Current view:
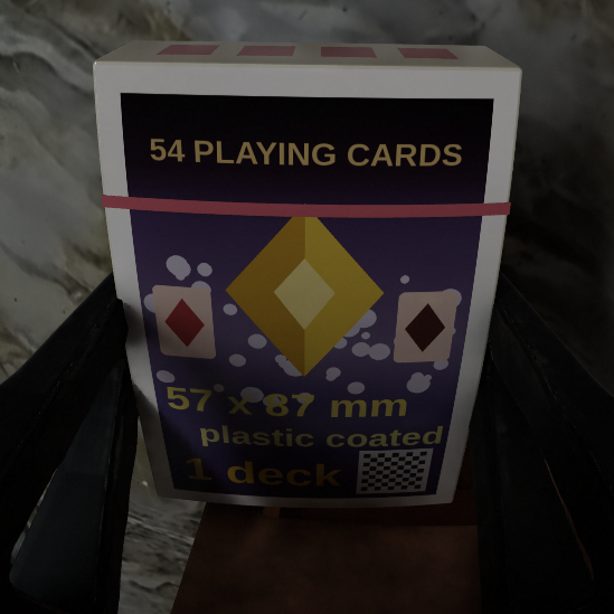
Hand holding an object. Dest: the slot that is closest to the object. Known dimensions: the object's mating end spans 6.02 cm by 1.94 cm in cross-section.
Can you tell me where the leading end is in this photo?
x=305, y=475
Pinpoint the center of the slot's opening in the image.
x=419, y=481
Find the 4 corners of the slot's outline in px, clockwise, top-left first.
x=281, y=432, x=553, y=436, x=571, y=518, x=262, y=515
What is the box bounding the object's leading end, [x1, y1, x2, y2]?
[156, 435, 453, 504]
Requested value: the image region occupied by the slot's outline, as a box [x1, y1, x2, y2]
[262, 432, 571, 518]
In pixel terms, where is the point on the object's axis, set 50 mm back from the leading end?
x=305, y=287
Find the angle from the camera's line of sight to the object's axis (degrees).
40°
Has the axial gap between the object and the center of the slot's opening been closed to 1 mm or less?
no
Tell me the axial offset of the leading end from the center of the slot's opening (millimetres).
5.5 mm
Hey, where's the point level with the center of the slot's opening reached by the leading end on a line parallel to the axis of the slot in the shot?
x=306, y=488
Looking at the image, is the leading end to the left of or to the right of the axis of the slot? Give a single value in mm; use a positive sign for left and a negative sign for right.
+24.7
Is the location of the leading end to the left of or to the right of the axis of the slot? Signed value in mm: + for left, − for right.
+24.7
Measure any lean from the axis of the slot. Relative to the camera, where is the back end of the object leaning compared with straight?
Away from the camera
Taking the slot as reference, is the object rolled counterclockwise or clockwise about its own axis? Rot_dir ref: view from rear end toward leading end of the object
counterclockwise
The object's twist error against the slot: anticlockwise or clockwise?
The twist error is anticlockwise.
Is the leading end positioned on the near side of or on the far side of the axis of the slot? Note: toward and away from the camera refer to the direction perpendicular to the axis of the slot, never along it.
near side
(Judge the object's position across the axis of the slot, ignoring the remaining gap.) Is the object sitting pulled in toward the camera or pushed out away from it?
Pulled in toward the camera, 3.4 mm.
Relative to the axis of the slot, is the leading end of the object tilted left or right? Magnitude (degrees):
left, 1°
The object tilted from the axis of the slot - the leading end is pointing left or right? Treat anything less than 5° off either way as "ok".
ok
